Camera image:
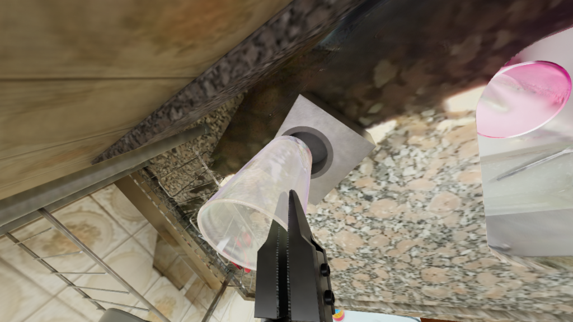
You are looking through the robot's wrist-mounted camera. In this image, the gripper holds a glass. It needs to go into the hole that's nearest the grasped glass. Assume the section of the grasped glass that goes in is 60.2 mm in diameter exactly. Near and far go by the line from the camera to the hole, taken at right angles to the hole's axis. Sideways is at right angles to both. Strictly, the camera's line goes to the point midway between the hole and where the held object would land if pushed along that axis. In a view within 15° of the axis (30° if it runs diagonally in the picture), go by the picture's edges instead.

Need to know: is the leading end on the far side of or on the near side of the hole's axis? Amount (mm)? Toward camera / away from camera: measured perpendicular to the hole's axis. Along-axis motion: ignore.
0.7 mm to the near side

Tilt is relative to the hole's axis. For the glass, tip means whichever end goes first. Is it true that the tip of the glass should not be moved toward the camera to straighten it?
Yes

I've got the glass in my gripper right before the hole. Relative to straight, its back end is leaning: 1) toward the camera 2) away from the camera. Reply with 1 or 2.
2
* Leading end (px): (288, 156)
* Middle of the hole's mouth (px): (303, 154)
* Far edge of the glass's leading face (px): (280, 173)
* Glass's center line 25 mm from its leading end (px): (283, 168)
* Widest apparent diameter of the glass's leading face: 46 px
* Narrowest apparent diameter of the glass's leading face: 39 px
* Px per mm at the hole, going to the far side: 0.7
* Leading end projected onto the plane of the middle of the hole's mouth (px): (293, 148)
